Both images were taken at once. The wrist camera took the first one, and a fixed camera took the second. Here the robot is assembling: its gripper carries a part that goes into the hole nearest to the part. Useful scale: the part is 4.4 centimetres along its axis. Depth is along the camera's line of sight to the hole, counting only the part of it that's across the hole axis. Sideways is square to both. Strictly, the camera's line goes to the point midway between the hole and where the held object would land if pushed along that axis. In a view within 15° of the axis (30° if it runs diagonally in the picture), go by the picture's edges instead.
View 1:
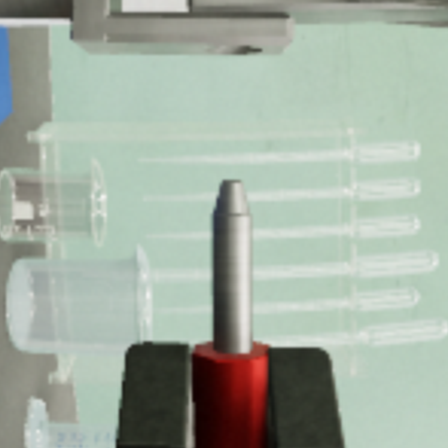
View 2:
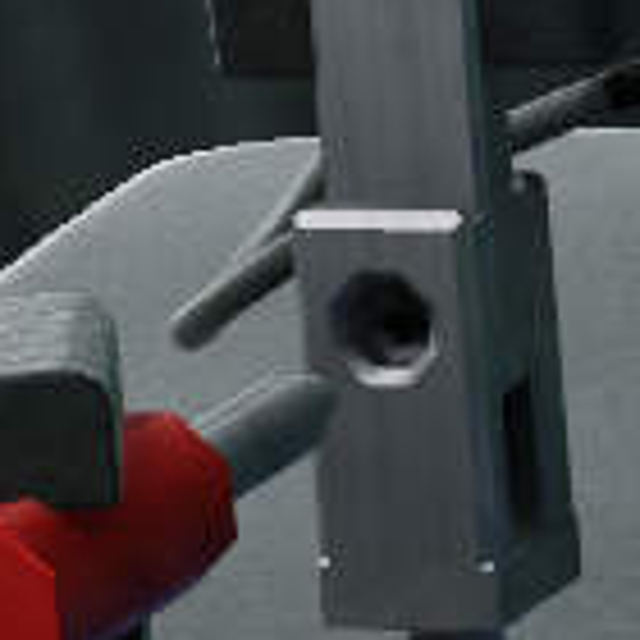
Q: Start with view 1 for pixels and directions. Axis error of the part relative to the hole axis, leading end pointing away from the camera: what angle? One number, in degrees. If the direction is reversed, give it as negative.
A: -1.1
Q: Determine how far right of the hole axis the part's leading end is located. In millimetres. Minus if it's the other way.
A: 0
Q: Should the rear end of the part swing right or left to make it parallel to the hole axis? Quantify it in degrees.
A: 0.5° right
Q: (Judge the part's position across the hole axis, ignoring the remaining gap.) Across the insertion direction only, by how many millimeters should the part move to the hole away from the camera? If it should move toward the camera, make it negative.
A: -3 mm
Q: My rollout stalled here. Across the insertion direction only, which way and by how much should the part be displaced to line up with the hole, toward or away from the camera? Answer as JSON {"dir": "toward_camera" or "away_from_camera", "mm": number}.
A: {"dir": "toward_camera", "mm": 3}
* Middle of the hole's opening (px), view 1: (233, 49)
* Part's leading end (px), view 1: (231, 180)
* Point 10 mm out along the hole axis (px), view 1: (233, 131)
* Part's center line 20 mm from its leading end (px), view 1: (232, 336)
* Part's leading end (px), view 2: (317, 398)
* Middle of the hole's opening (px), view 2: (384, 327)
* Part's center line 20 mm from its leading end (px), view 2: (168, 490)
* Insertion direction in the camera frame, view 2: [0.46, -0.30, 0.83]
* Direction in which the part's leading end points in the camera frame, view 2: [0.44, -0.31, 0.84]
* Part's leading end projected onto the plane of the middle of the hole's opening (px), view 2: (432, 331)
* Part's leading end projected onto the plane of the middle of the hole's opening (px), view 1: (231, 53)
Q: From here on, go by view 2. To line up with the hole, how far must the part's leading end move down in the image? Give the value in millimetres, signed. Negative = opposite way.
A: -2
